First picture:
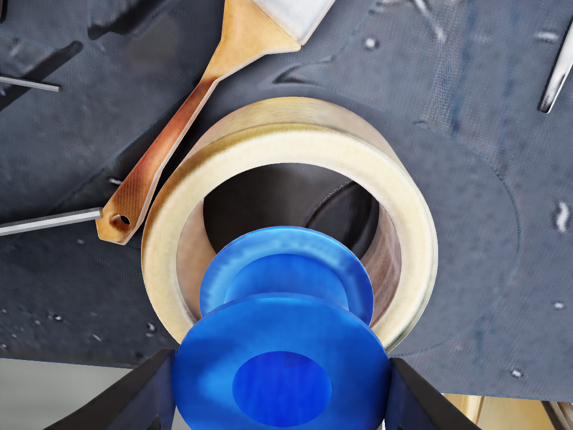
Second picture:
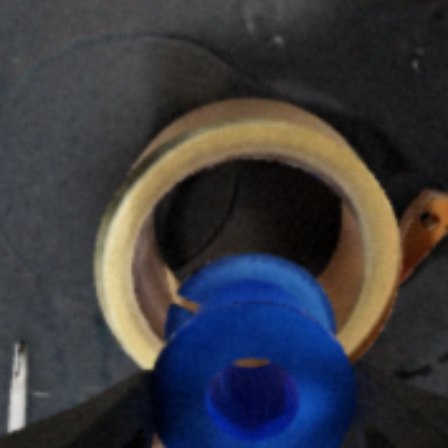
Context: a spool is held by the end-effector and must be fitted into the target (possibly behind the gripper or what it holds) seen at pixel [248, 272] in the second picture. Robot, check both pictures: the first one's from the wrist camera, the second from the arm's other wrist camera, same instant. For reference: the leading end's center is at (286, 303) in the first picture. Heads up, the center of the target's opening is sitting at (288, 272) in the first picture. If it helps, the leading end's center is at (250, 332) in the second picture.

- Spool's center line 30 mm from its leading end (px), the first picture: (283, 377)
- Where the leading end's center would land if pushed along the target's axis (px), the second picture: (250, 289)
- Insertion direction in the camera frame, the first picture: [0.02, -0.39, 0.92]
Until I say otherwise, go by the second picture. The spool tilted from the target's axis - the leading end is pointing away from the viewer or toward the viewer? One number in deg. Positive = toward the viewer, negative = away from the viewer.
-1.5
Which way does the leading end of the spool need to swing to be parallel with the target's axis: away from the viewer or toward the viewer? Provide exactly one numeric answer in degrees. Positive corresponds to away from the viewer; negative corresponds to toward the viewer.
-1.5
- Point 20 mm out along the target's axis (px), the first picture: (287, 304)
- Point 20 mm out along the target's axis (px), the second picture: (248, 299)
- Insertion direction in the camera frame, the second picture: [-0.04, -0.28, 0.96]
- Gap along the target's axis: 29.0 mm
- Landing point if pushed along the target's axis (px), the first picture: (288, 256)
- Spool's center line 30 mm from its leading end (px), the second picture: (251, 391)
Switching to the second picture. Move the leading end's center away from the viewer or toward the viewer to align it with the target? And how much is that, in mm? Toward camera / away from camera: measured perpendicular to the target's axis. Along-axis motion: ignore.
Toward, 6.2 mm
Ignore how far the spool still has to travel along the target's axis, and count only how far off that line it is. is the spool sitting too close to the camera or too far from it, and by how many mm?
too far from the camera, 6.2 mm
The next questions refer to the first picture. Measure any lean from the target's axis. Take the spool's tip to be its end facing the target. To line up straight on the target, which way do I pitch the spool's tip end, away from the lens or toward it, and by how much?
Away from the lens, 1.5°
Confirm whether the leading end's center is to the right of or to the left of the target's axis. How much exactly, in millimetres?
Left, 0.4 mm
